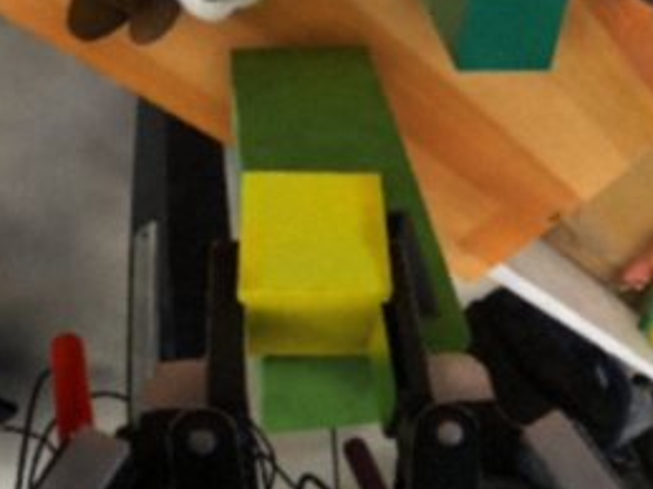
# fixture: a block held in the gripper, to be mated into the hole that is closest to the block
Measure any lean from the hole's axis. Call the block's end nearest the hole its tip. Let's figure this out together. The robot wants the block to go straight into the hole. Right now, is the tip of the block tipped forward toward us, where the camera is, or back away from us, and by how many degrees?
Back away from us, 9 degrees.

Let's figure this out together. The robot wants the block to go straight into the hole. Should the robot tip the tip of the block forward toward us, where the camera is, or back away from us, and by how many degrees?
Forward toward us, 9 degrees.

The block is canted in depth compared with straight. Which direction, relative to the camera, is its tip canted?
Away from the camera

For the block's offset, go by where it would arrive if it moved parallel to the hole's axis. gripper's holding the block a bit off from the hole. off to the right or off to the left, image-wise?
to the left

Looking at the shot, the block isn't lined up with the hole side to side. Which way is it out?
Left

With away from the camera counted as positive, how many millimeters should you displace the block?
16 mm

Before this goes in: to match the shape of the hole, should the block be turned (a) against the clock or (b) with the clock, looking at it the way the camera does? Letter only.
a

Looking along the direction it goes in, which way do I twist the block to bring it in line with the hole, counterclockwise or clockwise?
Twist it 6° counterclockwise.

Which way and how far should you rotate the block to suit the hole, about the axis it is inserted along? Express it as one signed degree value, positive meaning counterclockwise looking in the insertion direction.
+6°
